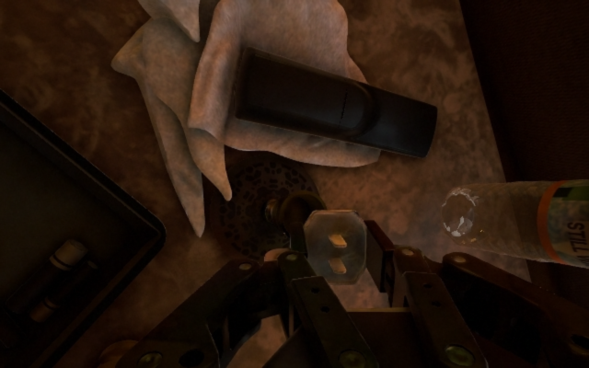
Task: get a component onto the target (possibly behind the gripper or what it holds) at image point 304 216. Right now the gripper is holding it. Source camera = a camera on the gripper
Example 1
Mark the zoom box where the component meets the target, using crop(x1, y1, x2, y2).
crop(220, 140, 400, 320)
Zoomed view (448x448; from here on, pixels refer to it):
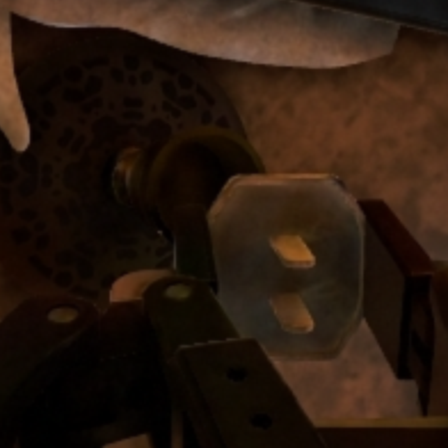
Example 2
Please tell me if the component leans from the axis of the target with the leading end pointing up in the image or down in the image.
Up
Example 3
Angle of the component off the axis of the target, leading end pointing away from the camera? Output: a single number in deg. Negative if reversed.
13
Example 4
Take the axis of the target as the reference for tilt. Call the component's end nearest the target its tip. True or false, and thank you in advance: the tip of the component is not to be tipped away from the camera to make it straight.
True
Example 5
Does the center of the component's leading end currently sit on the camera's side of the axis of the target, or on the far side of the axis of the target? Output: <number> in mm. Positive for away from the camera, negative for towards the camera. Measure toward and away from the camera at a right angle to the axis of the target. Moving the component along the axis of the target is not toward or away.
14
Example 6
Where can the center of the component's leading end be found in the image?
(282, 265)
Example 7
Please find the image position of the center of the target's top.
(209, 190)
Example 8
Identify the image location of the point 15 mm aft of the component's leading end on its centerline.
(296, 290)
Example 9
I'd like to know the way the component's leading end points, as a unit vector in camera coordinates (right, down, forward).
[-0.05, -0.11, 0.99]
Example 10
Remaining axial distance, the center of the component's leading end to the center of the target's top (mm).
16 mm
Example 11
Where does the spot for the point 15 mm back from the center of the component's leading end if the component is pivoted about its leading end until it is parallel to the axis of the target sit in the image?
(316, 277)
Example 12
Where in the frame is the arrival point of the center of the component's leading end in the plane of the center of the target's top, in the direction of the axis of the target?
(252, 255)
